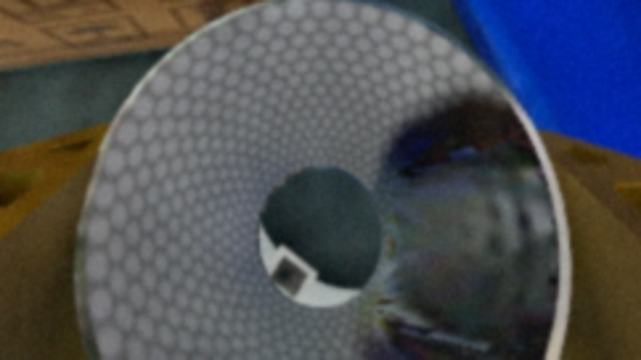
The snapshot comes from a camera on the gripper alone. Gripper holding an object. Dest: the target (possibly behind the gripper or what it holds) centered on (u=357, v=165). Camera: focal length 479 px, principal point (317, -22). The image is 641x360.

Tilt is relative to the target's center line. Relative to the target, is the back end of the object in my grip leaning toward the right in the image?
No
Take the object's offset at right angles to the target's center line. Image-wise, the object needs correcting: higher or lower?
Higher
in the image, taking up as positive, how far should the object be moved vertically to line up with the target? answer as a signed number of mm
+15 mm
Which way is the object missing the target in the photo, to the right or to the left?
It's missing it to the left.
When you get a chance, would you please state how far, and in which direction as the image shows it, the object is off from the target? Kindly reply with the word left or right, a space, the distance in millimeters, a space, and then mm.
left 14 mm
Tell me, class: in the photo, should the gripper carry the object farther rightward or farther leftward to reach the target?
It should carry it farther rightward.
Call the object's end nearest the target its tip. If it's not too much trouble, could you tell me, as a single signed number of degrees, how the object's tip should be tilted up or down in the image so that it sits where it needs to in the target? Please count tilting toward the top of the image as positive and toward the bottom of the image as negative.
+13°
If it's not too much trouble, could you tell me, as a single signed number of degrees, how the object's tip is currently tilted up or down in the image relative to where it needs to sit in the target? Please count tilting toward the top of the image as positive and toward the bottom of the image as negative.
-13°
